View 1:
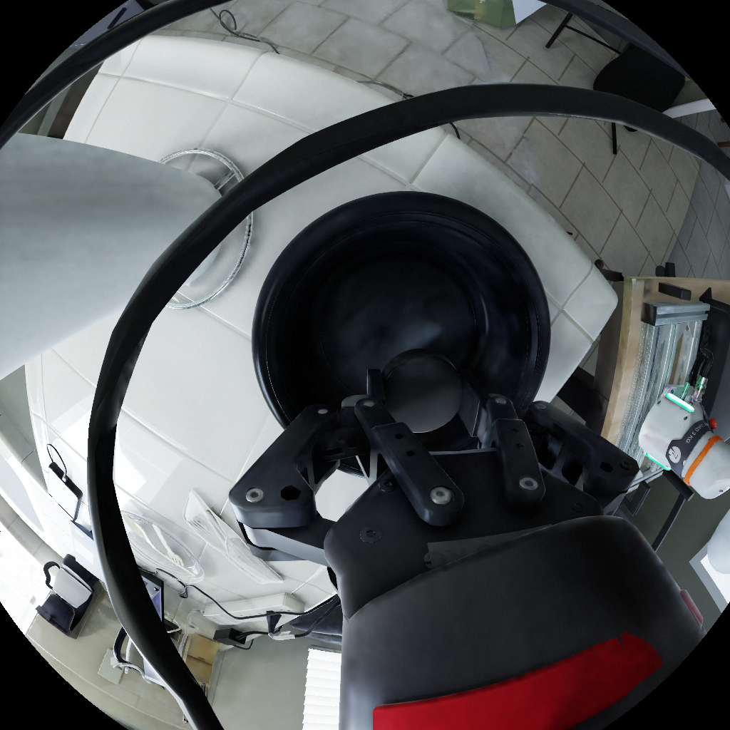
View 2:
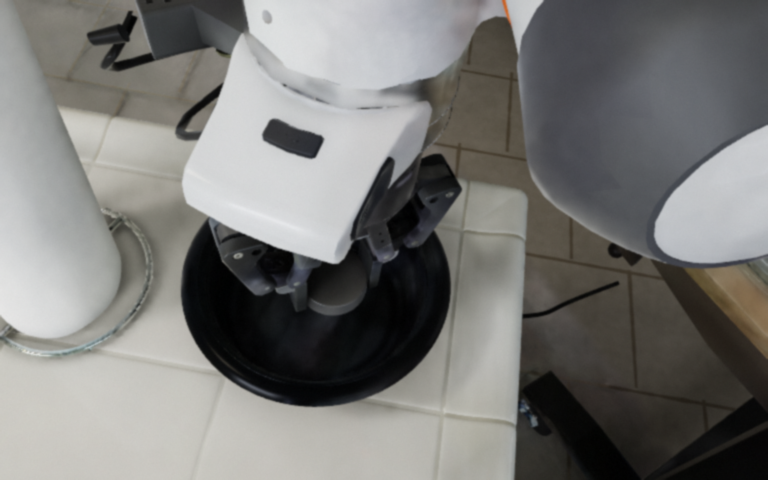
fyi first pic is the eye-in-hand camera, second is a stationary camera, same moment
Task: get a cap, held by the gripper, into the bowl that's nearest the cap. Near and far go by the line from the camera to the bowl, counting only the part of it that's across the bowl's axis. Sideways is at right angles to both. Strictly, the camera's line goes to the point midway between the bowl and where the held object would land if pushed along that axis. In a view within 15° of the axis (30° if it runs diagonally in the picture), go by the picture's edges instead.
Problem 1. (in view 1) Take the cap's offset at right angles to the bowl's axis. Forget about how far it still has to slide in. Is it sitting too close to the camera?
No
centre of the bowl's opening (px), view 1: [410, 360]
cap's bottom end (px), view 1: [418, 386]
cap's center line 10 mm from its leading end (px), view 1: [421, 395]
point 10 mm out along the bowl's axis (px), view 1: [413, 367]
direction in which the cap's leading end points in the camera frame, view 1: [0.00, -0.37, 0.93]
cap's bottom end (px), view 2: [332, 284]
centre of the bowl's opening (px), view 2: [317, 271]
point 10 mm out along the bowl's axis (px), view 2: [317, 263]
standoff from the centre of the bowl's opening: 2.9 mm
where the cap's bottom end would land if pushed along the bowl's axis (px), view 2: [332, 286]
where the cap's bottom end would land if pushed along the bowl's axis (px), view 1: [417, 384]

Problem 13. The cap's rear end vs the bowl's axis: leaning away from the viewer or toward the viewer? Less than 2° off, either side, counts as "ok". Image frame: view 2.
ok

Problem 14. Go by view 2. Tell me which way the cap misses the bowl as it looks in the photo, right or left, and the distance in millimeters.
Right, 10.3 millimeters
